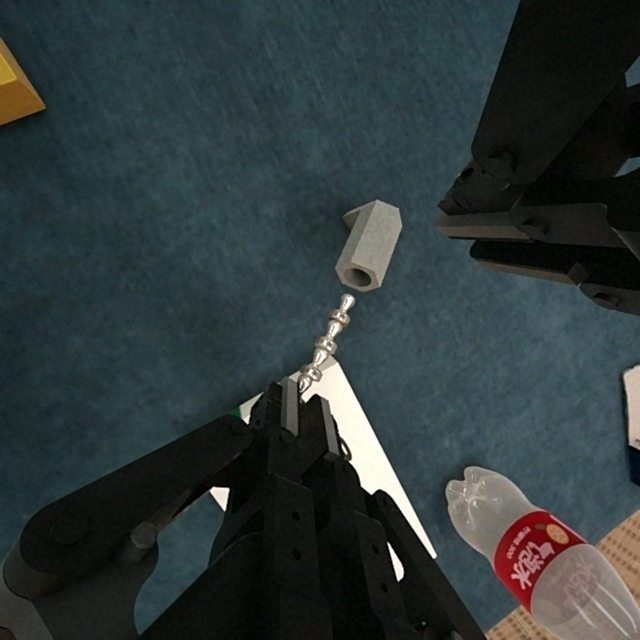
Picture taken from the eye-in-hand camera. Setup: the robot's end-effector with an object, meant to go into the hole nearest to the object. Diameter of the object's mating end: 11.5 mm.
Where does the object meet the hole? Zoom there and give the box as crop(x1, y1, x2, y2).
crop(300, 240, 440, 380)
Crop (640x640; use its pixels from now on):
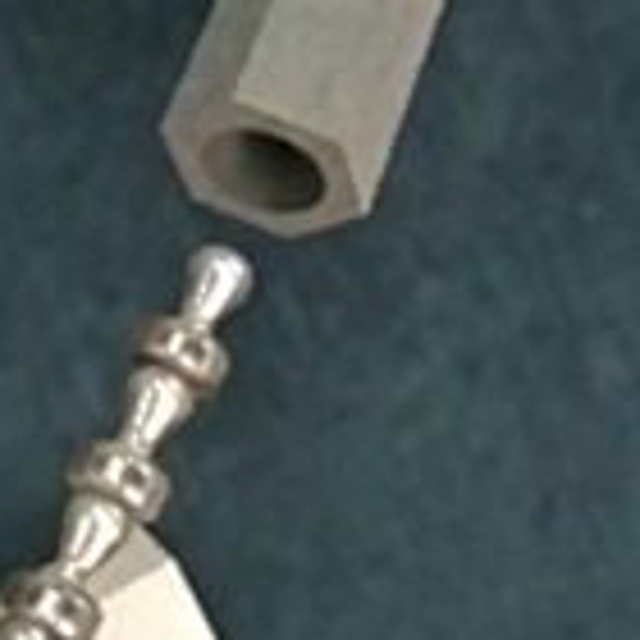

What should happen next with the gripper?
Tilt the object's back end 4° right and 7° toward the camera, pivoting on its leading end. Move the object 5 mm toward the camera. Then push it straight in.
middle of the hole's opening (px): [262, 172]
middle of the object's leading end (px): [227, 258]
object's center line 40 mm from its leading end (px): [74, 562]
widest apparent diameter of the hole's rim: 132 px
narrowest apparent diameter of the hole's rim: 76 px
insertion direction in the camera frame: [0.36, -0.83, 0.42]
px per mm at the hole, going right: 8.6
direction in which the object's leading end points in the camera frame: [0.44, -0.84, 0.30]
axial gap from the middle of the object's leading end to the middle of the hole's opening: 9 mm
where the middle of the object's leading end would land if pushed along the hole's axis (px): [253, 196]
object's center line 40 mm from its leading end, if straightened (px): [104, 562]
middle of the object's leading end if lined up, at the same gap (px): [236, 235]
